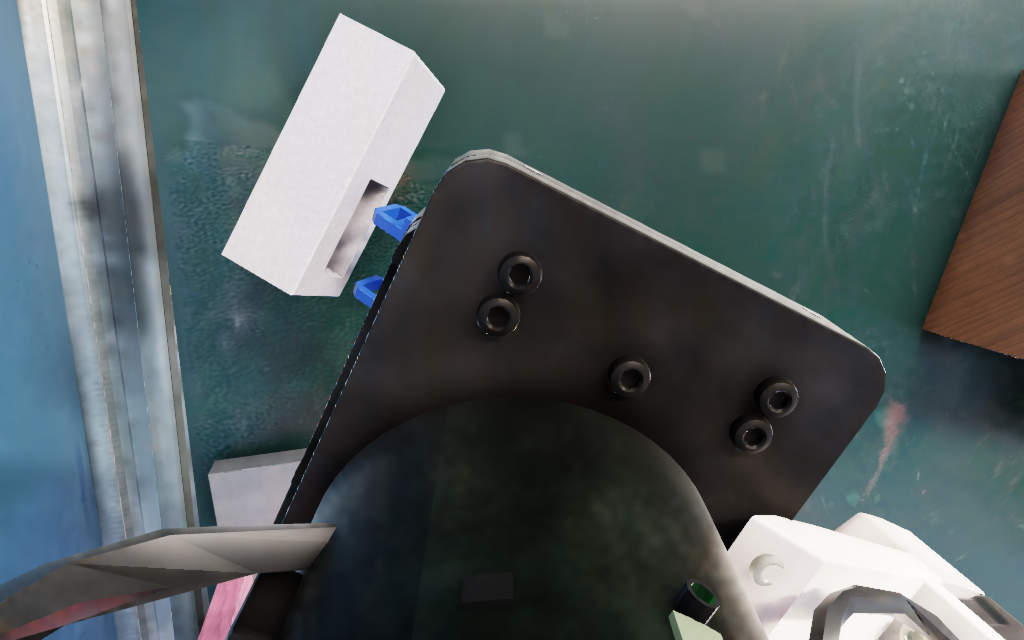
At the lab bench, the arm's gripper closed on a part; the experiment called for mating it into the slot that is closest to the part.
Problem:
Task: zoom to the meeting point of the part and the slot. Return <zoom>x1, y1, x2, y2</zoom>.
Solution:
<zoom>230, 140, 450, 360</zoom>
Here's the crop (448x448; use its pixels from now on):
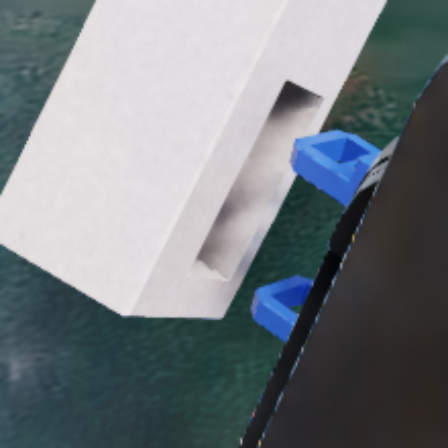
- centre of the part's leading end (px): x=292, y=220
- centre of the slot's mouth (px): x=257, y=184
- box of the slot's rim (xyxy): [186, 79, 324, 280]
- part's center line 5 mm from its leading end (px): x=316, y=236
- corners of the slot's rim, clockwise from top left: x=286, y=79, x=324, y=98, x=230, y=280, x=186, y=276
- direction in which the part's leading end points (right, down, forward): [-0.79, -0.52, 0.32]
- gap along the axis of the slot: 7.2 mm
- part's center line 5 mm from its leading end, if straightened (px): x=320, y=236
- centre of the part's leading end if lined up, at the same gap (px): x=296, y=206
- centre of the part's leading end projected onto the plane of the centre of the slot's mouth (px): x=253, y=198
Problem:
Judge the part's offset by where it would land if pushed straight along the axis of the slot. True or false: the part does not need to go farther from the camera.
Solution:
True
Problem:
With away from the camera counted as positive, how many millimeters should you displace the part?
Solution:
-1.4 mm
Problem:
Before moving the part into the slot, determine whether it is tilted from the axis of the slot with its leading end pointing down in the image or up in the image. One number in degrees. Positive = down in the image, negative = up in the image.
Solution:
-4
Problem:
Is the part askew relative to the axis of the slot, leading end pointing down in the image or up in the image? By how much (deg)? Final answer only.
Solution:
up, 4°
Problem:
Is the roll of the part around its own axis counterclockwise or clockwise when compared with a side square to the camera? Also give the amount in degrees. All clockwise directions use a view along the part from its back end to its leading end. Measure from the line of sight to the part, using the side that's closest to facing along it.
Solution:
counterclockwise, 33°
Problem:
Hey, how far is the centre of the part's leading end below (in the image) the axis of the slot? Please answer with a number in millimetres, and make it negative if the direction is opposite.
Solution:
2.1
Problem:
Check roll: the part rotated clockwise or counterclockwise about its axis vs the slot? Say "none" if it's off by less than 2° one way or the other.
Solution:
counterclockwise
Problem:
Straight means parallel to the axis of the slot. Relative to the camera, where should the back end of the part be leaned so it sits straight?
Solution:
Away from the camera
